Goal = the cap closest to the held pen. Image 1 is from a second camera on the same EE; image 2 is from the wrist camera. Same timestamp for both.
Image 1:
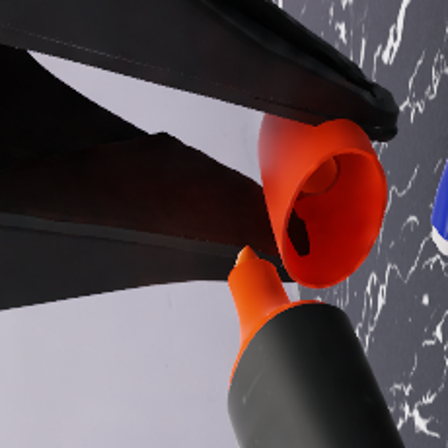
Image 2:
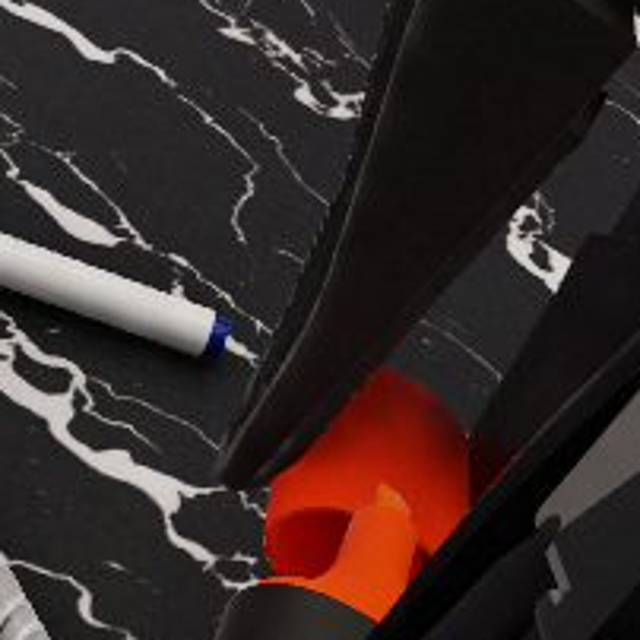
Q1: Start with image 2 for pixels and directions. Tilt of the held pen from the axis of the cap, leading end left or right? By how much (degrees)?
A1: right, 8°
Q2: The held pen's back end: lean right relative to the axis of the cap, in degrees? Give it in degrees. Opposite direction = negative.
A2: -8
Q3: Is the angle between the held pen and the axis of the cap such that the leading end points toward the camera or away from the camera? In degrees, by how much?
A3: toward, 4°
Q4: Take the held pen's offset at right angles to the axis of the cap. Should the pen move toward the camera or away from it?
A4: away
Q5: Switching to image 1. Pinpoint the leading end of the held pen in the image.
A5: (242, 251)
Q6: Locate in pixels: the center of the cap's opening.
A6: (333, 222)
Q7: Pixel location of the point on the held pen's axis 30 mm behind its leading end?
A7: (293, 388)
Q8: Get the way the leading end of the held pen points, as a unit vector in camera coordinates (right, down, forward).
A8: [-0.28, -0.76, 0.58]
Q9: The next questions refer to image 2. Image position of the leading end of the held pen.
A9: (395, 492)
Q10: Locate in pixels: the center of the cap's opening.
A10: (366, 575)
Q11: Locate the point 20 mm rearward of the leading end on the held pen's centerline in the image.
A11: (357, 615)
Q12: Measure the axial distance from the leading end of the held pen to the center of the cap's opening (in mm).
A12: 2.9 mm
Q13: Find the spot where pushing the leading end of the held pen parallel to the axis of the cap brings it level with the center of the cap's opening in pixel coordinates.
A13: (396, 476)
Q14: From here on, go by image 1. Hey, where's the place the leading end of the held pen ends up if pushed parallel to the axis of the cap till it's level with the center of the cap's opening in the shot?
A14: (239, 241)
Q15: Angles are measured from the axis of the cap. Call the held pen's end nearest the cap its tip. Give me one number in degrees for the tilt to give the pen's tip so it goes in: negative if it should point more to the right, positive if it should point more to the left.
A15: -4°
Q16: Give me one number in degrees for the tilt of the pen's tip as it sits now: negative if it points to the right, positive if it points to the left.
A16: +4°
